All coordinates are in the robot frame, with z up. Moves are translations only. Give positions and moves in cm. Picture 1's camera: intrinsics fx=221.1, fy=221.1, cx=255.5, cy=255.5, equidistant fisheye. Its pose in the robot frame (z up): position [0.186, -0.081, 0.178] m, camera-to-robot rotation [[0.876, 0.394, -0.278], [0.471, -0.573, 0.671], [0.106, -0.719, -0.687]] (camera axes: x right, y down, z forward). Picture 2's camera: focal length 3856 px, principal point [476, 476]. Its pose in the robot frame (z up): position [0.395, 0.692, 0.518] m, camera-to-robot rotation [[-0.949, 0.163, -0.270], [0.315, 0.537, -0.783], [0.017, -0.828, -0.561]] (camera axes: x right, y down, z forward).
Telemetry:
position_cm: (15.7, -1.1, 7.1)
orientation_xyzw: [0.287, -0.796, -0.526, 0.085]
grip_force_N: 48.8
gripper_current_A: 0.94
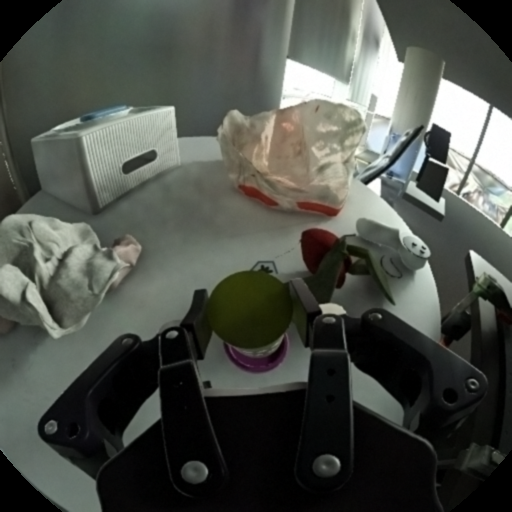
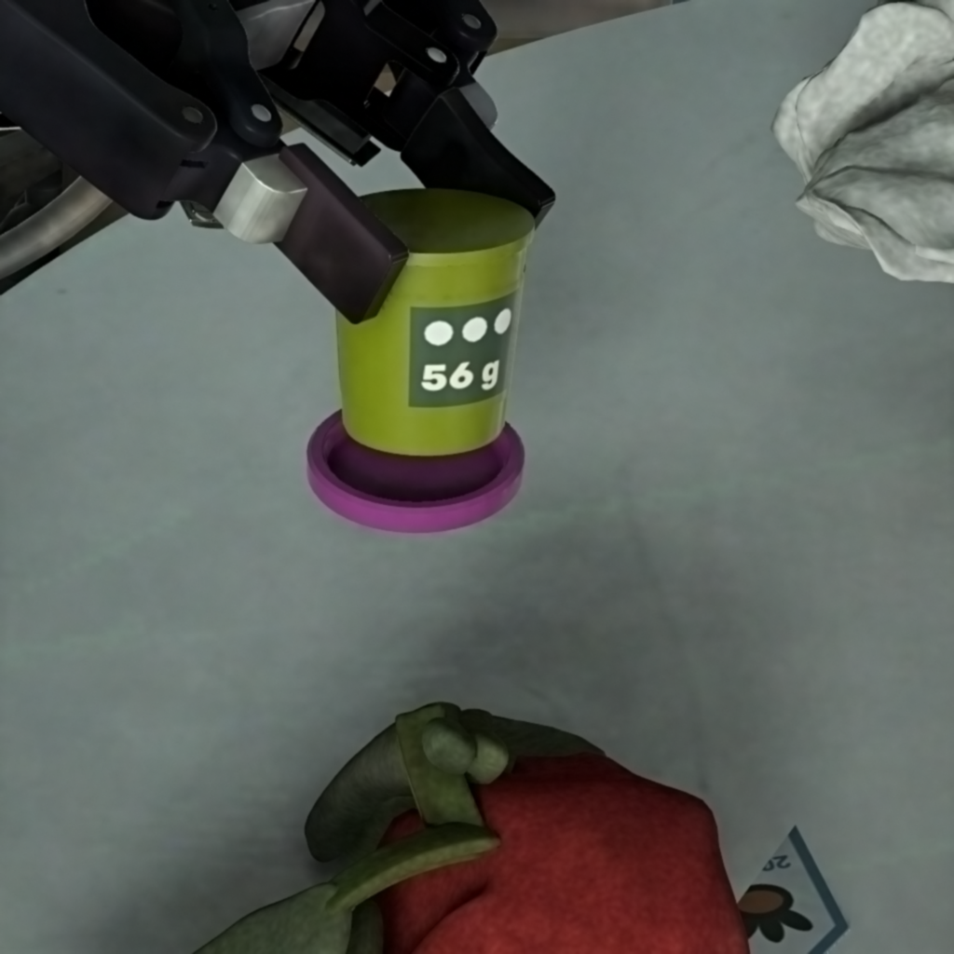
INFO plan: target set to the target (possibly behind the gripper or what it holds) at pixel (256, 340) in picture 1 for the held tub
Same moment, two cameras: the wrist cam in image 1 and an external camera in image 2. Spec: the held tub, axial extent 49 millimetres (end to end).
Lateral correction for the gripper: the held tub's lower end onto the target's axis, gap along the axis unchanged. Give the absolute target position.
(15.8, -1.3, 7.1)
